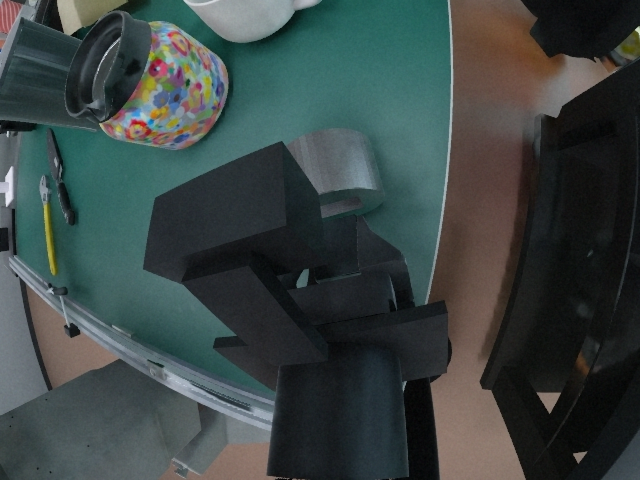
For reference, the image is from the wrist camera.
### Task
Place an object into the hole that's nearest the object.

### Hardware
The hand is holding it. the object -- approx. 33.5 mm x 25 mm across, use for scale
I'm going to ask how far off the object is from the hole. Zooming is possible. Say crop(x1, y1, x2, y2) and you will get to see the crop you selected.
crop(280, 150, 420, 290)
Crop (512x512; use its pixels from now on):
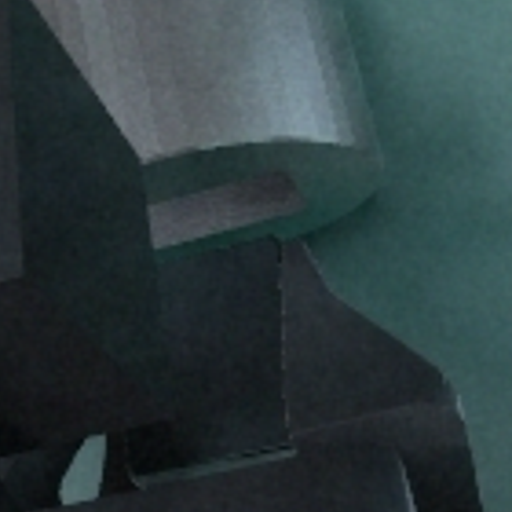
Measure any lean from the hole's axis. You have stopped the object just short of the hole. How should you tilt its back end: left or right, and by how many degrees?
Right, 3°
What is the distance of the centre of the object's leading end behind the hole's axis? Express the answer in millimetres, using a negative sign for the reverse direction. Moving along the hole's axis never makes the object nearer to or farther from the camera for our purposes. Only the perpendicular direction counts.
14.3
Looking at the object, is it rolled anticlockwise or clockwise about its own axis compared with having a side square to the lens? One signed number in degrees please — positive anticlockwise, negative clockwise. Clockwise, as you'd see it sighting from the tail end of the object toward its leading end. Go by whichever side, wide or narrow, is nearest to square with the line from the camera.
13
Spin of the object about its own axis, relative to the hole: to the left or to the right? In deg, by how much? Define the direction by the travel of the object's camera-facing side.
1° right
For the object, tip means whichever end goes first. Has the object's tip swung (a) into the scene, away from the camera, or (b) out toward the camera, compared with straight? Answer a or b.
a
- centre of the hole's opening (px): (206, 214)
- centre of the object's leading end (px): (208, 276)
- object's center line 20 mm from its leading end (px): (222, 373)
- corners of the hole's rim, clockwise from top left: (92, 222), (284, 168), (311, 207), (141, 253)
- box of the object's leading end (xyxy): [104, 228, 305, 317]
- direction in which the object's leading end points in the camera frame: [-0.11, -0.92, 0.38]
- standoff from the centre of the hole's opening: 7.8 mm
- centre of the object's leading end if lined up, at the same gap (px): (215, 254)
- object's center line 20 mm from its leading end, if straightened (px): (229, 377)
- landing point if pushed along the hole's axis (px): (200, 238)
